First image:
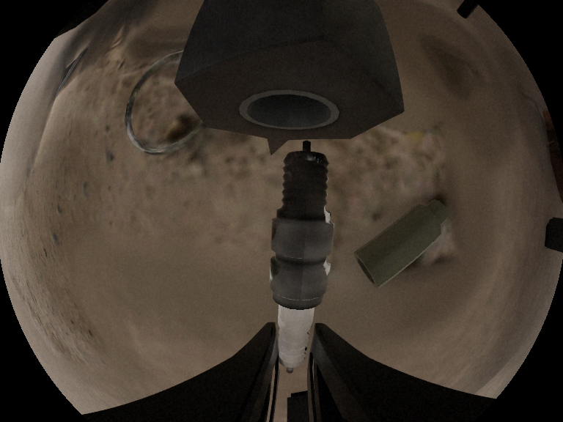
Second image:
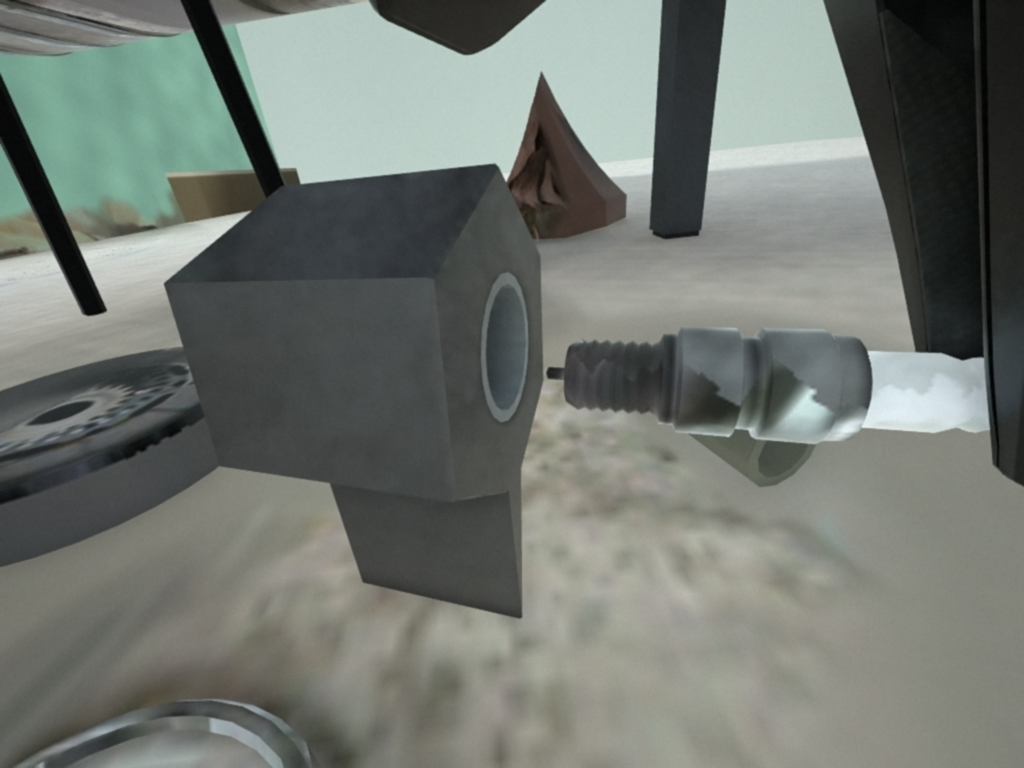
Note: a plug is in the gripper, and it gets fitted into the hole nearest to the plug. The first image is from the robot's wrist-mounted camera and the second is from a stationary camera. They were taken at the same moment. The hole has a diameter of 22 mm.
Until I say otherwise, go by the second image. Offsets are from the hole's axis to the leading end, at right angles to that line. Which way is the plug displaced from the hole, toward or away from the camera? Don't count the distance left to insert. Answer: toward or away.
away
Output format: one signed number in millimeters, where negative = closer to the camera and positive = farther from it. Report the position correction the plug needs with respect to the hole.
-8.2
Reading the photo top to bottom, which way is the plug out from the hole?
Toward the bottom
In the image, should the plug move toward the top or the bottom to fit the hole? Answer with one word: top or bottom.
top
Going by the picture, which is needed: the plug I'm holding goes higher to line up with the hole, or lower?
higher
